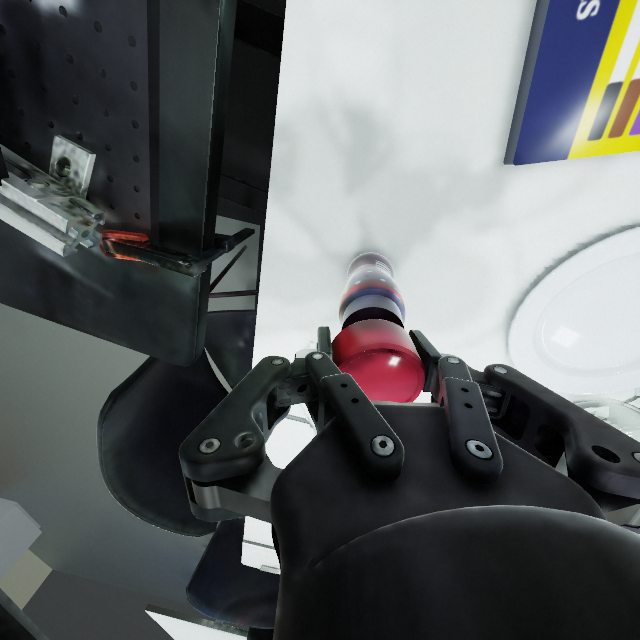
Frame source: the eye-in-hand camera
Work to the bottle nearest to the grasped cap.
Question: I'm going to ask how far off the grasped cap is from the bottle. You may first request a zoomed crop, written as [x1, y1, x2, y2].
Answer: [310, 270, 430, 390]
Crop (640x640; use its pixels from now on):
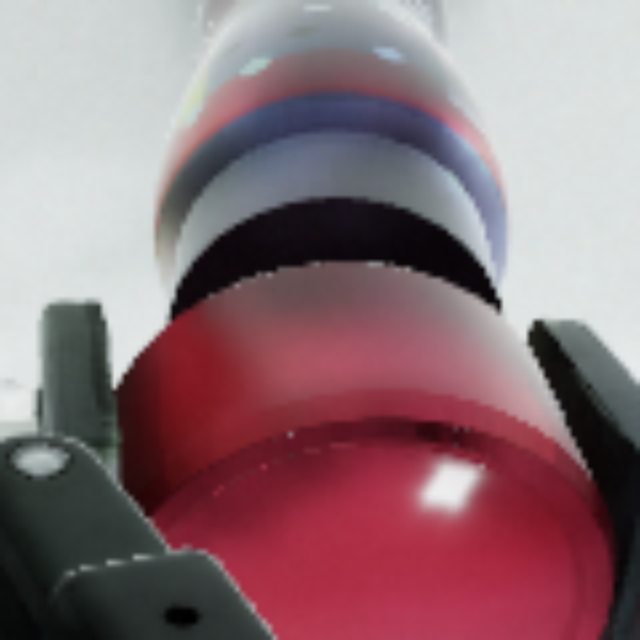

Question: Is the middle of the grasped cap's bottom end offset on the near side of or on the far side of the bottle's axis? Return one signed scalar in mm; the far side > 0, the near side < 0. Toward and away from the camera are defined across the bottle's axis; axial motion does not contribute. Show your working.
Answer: Leading end at (320, 449), bottle at (332, 345)
Gap along the axis ≈ 16.7 mm
Pushed straight on, it lands at (316, 366)
Its miss has a component of 20.7 px to the far side
Scale that way ≈ 6.51 px/mm
Offset = 20.7 / 6.51 = 3.2 mm
Final answer: +3.2

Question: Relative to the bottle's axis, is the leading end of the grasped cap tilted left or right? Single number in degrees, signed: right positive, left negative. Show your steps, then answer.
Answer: Leading end at (320, 449)
20 mm back along its center line: (344, 567)
If it were straight, that would be at (325, 570)
The difference has a component of 19.1 px right
At about 9.78 px/mm, that's 19.1 / 9.78 = 2.0 mm
Its back end leans asin(2.0 / 20) = 6° that way, so its leading end points left
Final answer: -6
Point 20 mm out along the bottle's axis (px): (339, 445)
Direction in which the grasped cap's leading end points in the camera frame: [0.04, -0.50, 0.87]
